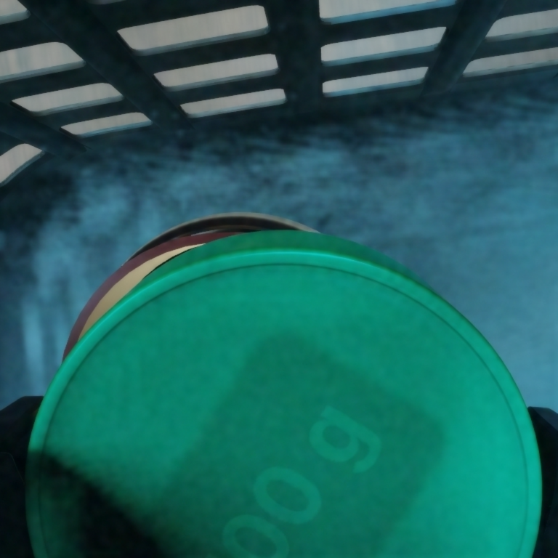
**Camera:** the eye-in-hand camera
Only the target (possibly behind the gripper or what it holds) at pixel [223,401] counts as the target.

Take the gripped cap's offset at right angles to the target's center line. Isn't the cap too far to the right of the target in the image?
Yes

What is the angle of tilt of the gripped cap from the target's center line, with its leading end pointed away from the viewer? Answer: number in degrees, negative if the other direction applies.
-3

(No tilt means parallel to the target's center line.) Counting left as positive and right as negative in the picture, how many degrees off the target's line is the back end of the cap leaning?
-5°

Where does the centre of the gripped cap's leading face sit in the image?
(282, 443)

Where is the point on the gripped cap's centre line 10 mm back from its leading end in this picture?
(282, 471)

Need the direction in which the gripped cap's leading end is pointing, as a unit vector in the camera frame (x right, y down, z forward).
[0.00, -0.15, 0.99]

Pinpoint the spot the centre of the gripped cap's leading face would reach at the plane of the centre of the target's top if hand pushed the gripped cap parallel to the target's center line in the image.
(286, 423)

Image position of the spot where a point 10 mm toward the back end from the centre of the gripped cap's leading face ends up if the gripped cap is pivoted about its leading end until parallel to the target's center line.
(278, 466)
